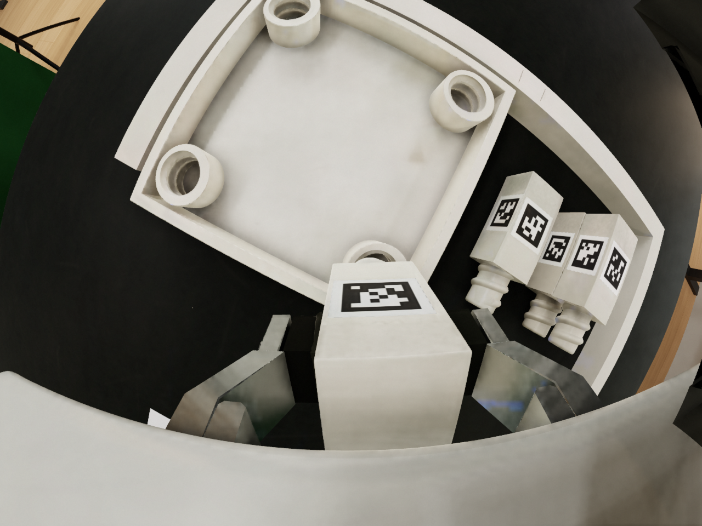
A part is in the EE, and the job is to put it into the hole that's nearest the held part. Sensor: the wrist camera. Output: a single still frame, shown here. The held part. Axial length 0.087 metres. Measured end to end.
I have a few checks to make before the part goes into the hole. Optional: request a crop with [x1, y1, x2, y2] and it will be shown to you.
[300, 210, 480, 390]
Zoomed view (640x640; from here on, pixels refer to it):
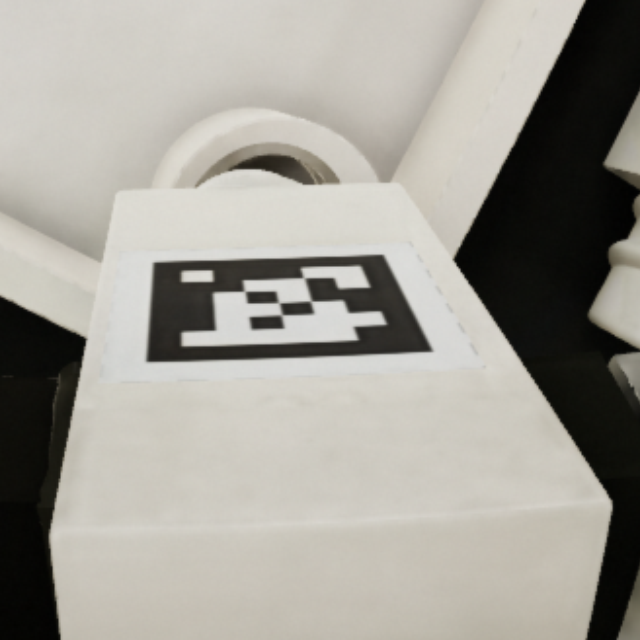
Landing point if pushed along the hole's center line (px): x=239, y=231
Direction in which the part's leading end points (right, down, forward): [0.00, -0.28, 0.96]

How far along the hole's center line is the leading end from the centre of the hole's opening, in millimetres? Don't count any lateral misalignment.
Hard to tell when looking along the axis: about 0 to 13 mm. A look from the side would settle it.
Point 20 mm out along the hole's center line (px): x=300, y=255

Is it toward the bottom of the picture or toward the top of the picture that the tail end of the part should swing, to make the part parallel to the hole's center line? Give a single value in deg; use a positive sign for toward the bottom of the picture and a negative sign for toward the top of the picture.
-8.9

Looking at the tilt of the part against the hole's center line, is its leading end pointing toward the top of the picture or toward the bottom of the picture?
Up
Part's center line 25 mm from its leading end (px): x=260, y=315

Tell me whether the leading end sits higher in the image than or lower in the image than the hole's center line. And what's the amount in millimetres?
0 mm
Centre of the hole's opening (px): x=271, y=228
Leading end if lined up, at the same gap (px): x=280, y=237
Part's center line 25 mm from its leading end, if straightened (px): x=283, y=281
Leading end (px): x=247, y=240
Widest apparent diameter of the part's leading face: 154 px
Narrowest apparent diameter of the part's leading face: 144 px

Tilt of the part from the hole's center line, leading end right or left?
Right

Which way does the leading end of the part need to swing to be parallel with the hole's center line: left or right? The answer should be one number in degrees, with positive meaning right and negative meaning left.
-5.4
